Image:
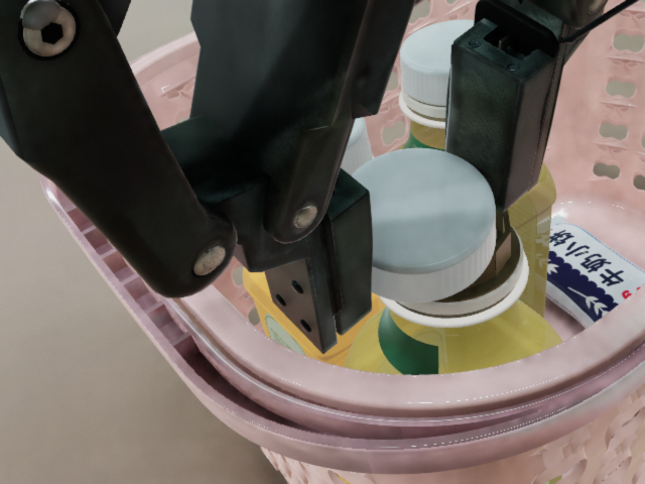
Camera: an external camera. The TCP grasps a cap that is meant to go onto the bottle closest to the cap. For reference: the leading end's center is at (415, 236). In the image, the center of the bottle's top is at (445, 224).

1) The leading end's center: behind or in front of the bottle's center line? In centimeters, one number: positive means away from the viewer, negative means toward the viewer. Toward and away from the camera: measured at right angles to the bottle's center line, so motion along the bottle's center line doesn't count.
-0.84
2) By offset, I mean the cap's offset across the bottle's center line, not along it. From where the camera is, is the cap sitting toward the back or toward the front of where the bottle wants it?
front
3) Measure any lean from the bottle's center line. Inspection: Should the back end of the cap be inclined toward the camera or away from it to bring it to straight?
The back end should be inclined 12° away from the camera.
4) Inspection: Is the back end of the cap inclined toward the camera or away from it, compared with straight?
The back end is inclined 12° toward the camera.
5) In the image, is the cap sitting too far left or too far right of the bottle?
Left
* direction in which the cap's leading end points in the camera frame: [0.14, 0.59, 0.80]
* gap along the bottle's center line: 0.42 cm
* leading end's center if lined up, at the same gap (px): (444, 212)
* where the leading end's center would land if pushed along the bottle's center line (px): (417, 249)
